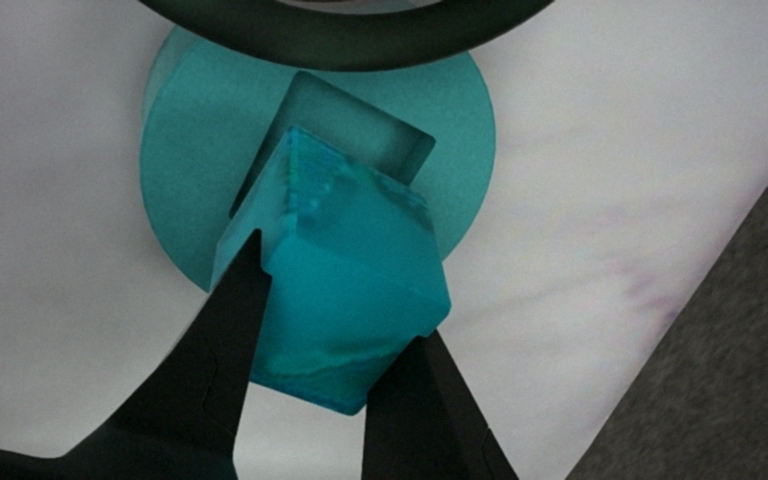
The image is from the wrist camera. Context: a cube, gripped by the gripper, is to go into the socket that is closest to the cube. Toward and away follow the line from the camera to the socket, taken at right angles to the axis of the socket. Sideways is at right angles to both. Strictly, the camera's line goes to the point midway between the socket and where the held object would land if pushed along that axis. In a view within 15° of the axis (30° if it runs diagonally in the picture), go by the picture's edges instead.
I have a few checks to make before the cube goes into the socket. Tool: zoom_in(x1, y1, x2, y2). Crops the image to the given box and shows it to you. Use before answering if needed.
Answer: zoom_in(70, 10, 540, 480)
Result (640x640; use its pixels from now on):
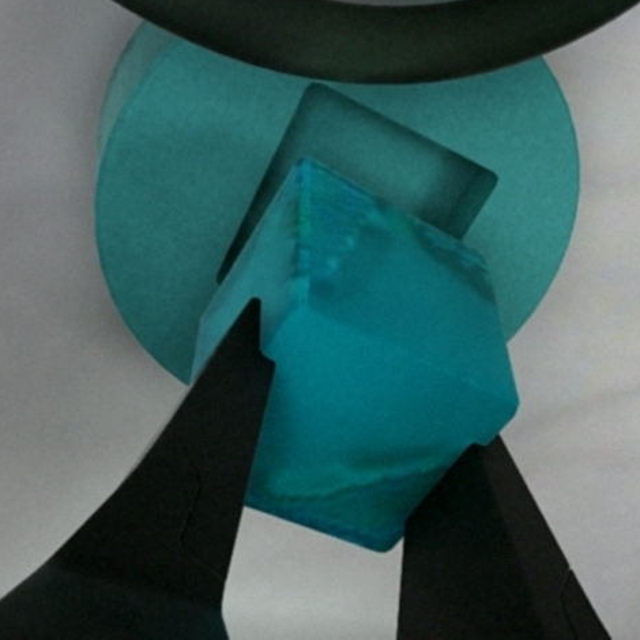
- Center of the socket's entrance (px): (356, 227)
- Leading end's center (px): (340, 286)
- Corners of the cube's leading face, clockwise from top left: (302, 149), (490, 255), (371, 397), (190, 317)
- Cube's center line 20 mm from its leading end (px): (345, 355)
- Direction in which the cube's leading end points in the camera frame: [-0.12, -0.59, 0.80]
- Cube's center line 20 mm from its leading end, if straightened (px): (366, 345)
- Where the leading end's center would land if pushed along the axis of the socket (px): (325, 253)
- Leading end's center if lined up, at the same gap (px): (373, 258)
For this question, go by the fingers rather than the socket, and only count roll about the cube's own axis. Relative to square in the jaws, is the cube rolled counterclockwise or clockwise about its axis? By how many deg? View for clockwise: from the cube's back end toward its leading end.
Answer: 2 deg clockwise
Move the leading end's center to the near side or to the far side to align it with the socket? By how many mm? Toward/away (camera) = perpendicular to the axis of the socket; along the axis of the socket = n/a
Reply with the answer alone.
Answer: 2 mm to the near side
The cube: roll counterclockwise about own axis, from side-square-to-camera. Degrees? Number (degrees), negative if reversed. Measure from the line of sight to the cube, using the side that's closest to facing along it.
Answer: -35
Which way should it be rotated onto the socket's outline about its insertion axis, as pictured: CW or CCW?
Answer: CCW
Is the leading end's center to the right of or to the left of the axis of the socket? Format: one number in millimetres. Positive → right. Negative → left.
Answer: -8
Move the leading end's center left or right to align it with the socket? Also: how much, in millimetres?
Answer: 8 mm right
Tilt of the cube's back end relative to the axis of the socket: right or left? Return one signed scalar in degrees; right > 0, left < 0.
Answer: -11
